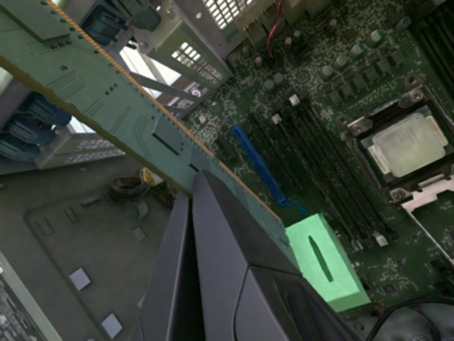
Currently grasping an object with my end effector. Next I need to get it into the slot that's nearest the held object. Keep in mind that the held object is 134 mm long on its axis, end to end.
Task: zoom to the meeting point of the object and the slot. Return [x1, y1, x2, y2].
[140, 70, 410, 340]
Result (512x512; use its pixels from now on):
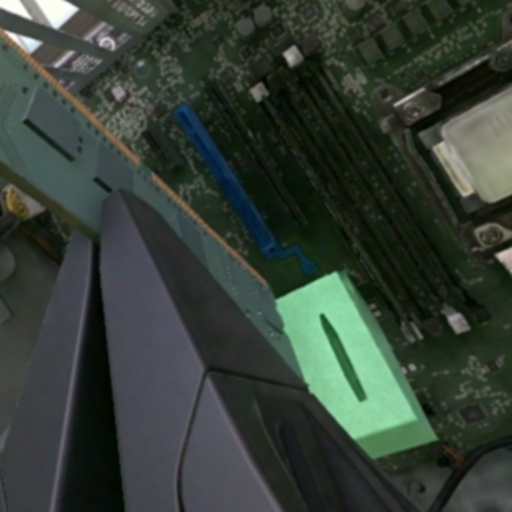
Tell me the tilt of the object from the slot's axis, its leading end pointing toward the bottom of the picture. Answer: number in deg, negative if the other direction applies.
1
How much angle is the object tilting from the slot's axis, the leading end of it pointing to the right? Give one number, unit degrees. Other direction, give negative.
1
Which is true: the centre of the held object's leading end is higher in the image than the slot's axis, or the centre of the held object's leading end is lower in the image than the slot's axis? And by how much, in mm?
Lower, 7 mm
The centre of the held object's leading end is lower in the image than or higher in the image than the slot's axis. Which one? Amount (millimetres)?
Lower, 7 mm
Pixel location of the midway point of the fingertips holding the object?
[120, 212]
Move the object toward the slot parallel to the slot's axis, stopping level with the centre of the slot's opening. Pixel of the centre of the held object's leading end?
[338, 377]
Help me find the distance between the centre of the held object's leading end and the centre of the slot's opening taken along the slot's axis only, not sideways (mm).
44 mm
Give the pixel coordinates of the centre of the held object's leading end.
[285, 330]
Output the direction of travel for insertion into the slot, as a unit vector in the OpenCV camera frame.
[0.60, 0.57, 0.57]
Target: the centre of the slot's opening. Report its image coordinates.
[340, 353]
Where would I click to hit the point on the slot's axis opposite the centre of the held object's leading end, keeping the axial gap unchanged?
[289, 303]
